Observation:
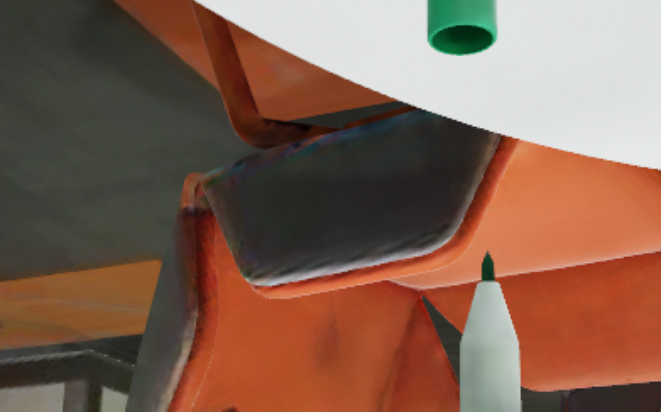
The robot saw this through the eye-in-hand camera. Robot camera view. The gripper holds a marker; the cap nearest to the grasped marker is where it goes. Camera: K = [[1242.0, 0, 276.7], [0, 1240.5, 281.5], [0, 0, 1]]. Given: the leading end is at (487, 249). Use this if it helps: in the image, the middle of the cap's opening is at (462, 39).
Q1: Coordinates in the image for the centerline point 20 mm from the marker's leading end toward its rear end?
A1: (490, 386)
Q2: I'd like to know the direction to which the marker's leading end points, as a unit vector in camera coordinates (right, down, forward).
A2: [0.02, -0.97, 0.24]
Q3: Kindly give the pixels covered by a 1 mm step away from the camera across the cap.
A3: 3.1
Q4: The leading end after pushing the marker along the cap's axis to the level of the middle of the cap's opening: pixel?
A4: (483, 40)
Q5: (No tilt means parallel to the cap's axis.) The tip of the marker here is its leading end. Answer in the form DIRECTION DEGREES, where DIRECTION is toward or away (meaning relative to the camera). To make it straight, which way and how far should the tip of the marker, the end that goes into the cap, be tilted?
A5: away 3
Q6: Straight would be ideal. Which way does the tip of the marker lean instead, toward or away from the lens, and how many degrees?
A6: Toward the lens, 3°
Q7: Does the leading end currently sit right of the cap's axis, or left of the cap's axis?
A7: right
